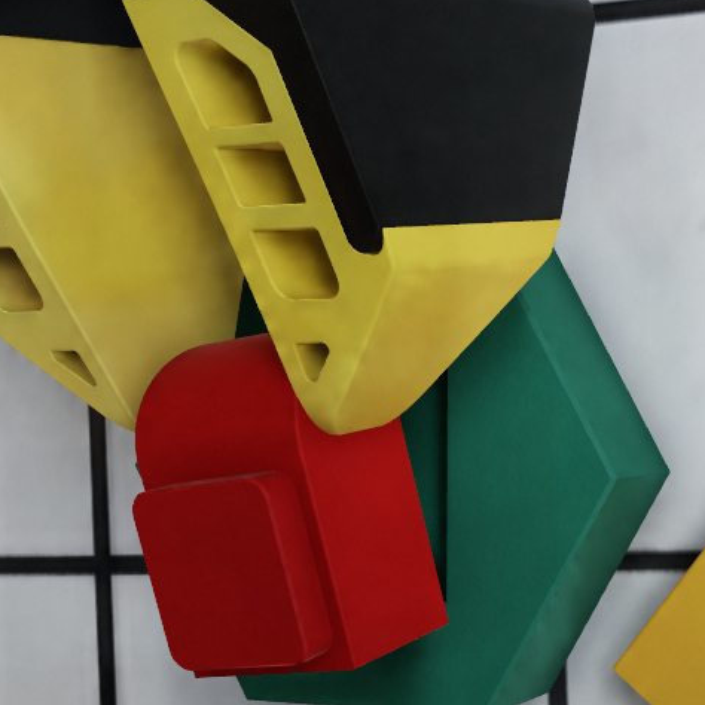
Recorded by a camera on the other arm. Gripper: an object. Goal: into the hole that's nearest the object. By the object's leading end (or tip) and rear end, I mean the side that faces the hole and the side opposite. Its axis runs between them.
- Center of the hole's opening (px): (362, 471)
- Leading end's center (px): (334, 480)
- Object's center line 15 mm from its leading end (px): (254, 505)
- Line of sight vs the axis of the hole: 36.4°
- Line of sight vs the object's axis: 47.1°
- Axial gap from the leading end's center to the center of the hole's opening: 25.3 mm
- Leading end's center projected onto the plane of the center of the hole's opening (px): (432, 471)

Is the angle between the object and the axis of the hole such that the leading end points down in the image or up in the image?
Up

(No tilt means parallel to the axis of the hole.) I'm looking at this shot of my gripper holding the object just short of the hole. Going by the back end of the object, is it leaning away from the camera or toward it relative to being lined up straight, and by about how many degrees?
Away from the camera, 8.8°

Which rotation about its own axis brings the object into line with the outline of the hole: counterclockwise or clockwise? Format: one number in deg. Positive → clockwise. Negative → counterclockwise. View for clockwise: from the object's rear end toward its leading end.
8.2

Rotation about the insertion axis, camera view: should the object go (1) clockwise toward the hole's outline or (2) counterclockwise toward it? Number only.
1

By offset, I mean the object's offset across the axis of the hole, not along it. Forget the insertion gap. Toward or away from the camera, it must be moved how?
Away from the camera

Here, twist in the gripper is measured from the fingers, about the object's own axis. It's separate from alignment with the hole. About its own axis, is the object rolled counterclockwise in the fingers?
Yes
